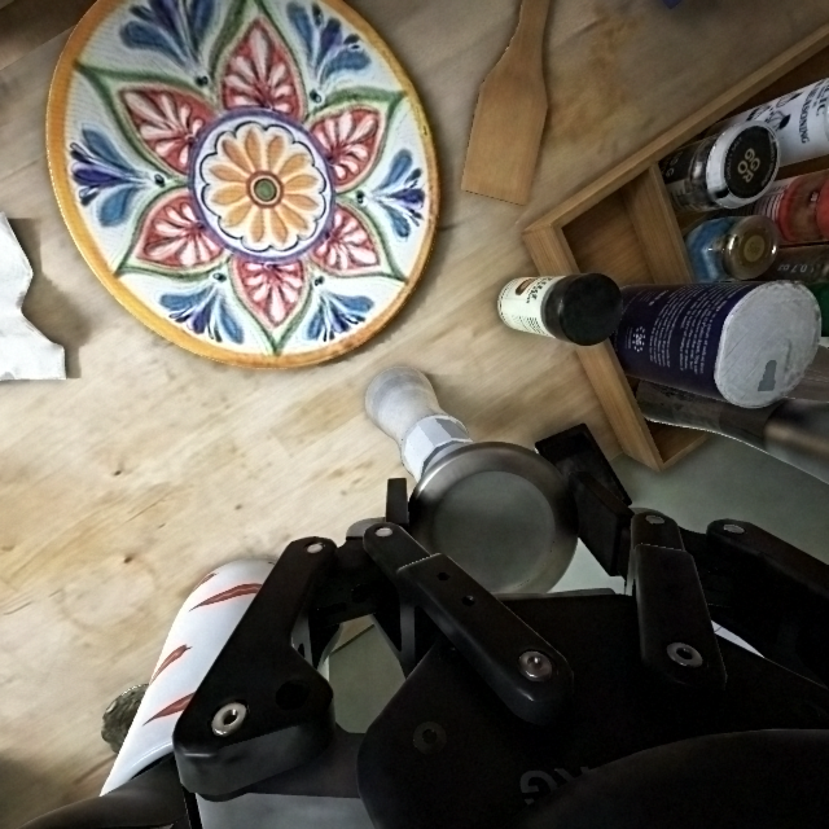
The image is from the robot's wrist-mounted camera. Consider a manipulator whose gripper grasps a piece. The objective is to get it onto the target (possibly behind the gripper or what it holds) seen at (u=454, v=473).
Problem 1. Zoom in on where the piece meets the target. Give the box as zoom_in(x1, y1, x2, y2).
zoom_in(340, 380, 600, 640)
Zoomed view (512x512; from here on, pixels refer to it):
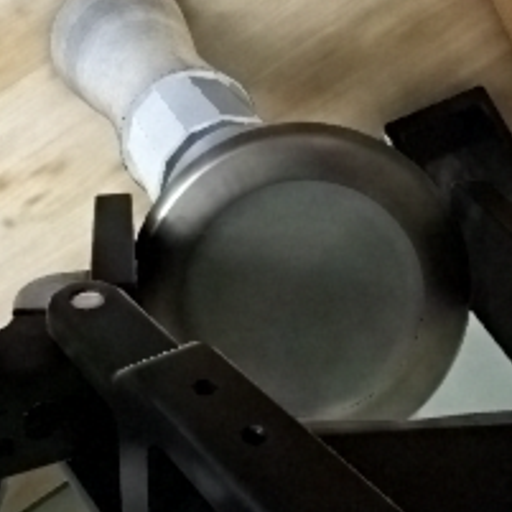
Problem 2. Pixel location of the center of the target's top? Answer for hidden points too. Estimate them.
(226, 184)
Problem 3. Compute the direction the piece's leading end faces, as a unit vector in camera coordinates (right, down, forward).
[-0.02, -0.08, 1.00]
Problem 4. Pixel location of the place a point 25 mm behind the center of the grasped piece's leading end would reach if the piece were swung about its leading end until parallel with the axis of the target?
(289, 260)
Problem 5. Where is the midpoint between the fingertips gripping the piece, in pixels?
(283, 220)
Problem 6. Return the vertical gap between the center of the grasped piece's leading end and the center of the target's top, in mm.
24 mm
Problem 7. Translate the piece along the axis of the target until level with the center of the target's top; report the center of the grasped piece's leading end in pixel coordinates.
(224, 176)
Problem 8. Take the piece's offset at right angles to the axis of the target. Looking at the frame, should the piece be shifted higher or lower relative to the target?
Lower
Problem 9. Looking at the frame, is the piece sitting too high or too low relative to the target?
Too high
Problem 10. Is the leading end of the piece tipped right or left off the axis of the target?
Right
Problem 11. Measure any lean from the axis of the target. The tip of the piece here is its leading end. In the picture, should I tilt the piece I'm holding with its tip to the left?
Yes
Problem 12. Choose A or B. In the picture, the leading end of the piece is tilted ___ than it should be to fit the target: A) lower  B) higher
A
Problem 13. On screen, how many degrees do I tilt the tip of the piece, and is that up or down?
12°, up
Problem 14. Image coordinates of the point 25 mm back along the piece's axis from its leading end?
(269, 241)
